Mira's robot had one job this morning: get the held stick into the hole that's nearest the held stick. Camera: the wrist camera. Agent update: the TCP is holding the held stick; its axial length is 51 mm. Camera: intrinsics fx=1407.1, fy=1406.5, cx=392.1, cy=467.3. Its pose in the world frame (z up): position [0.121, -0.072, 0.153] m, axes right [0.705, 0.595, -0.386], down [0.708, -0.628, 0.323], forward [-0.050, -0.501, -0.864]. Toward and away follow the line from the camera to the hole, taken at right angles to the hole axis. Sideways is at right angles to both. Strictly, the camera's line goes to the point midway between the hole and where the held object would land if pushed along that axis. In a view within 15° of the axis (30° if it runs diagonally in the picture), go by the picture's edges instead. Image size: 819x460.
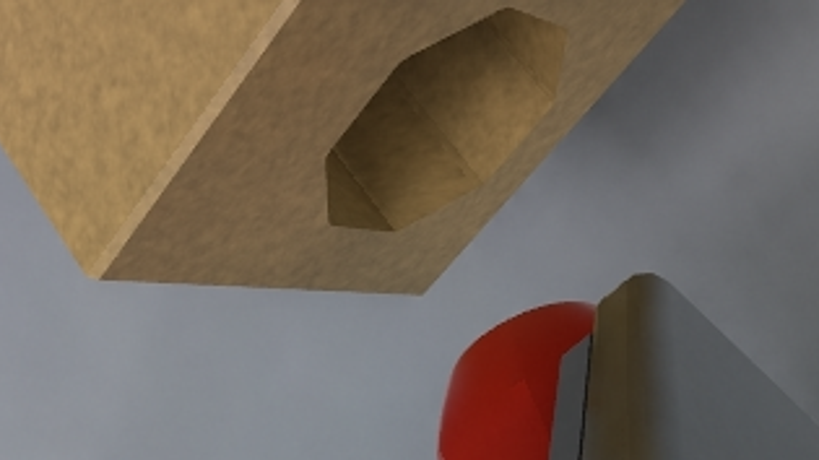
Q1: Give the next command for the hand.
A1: Tilt the held stick's back end 11.1 deg right and 9.9 deg farther from the camera, pivoting on its leading end. Move the held stick 4.6 mm right and 2.4 mm closer to the camera. Then slide it straight in.
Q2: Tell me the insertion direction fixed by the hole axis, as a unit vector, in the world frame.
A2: [-0.95, 0.00, -0.32]
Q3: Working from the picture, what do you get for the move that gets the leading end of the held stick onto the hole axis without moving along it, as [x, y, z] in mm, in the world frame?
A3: [-0.1, 5.2, 0.4]
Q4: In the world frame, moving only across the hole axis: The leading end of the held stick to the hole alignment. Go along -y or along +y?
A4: +y
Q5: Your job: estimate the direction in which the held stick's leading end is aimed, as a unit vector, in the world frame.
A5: [-0.84, 0.11, -0.53]
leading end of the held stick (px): (530, 353)
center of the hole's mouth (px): (446, 128)
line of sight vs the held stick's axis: 61.8 deg
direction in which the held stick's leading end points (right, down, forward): [-0.32, -0.84, 0.44]
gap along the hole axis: 14.8 mm
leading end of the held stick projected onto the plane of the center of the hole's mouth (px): (402, 187)
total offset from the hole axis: 5.2 mm
